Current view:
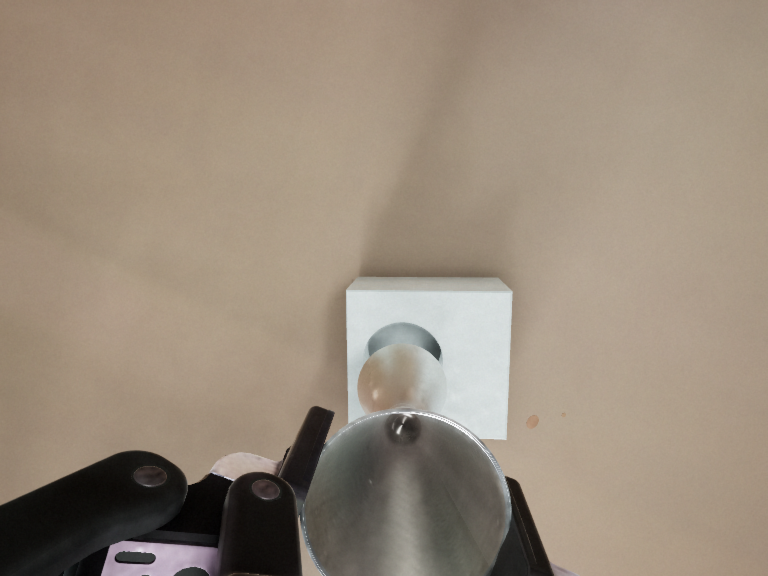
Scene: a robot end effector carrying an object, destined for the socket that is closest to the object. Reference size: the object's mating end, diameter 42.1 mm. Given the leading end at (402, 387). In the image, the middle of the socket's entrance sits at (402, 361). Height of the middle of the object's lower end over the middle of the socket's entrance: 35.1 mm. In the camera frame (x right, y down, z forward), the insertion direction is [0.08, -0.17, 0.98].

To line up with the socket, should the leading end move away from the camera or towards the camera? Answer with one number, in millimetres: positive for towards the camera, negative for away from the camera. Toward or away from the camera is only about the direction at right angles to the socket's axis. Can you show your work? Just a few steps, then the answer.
Leading end at (402, 387), socket at (402, 361)
Gap along the axis ≈ 35.1 mm
Pushed straight in, it lands at (404, 363)
Its miss has a component of 1.9 px away from the camera
Scale that way ≈ 1.77 px/mm
Offset = 1.9 / 1.77 = 1.1 mm
Answer: 1.1
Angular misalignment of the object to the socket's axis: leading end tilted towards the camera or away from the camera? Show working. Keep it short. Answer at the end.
Leading end at (402, 387)
50 mm back along its center line: (402, 421)
If it were straight, that would be at (396, 439)
The difference has a component of 18.1 px towards the camera
At about 2.55 px/mm, that's 18.1 / 2.55 = 7.1 mm
Its rear end leans asin(7.1 / 50) = 8° that way, so its leading end points away from the camera
Answer: Away
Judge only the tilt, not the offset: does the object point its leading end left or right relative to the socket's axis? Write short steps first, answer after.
Leading end at (402, 387)
50 mm back along its center line: (402, 421)
If it were straight, that would be at (396, 439)
The difference has a component of 4.3 px right
At about 2.75 px/mm, that's 4.3 / 2.75 = 1.6 mm
Its rear end leans asin(1.6 / 50) = 2° that way, so its leading end points left
Answer: Left
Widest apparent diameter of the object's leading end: 90 px
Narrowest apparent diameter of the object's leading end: 88 px
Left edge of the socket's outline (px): (362, 356)
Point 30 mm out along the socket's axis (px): (399, 381)
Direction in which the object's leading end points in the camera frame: [0.03, -0.03, 1.00]
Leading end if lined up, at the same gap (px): (399, 385)
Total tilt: 8°
